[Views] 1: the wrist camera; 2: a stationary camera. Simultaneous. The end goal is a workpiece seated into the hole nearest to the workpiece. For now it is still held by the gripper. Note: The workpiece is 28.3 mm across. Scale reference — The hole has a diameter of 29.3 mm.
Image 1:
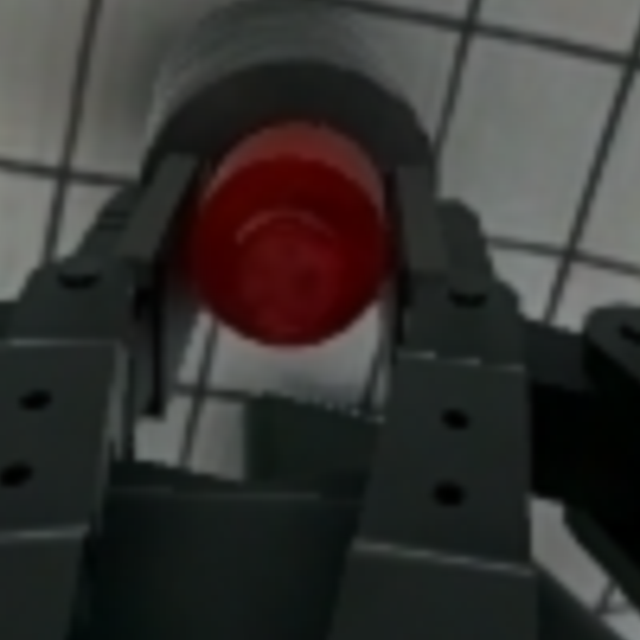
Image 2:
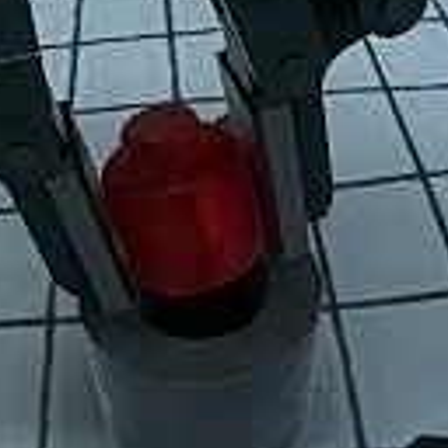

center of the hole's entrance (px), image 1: (291, 202)
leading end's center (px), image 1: (297, 208)
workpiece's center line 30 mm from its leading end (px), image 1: (283, 277)
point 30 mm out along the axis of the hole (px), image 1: (306, 300)
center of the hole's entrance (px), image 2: (199, 283)
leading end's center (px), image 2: (196, 248)
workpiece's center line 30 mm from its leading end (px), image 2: (157, 122)
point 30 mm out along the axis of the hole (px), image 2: (191, 173)
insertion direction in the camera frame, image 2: [0.15, 0.64, 0.75]
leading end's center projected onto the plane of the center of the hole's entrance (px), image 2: (198, 273)
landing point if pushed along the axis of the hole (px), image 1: (293, 188)

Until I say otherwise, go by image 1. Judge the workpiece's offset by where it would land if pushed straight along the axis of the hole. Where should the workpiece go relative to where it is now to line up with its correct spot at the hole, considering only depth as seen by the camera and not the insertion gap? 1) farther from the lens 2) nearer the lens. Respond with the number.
1

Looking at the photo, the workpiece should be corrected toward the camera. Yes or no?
No

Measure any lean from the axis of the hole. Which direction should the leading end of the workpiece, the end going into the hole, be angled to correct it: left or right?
left

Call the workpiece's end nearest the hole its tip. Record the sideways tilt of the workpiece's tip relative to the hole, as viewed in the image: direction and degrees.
Right, 6°

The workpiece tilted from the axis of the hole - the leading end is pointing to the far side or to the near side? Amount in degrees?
far side, 11°

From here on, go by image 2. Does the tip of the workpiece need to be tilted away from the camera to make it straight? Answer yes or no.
yes

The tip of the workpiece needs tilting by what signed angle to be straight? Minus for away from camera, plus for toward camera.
-8°
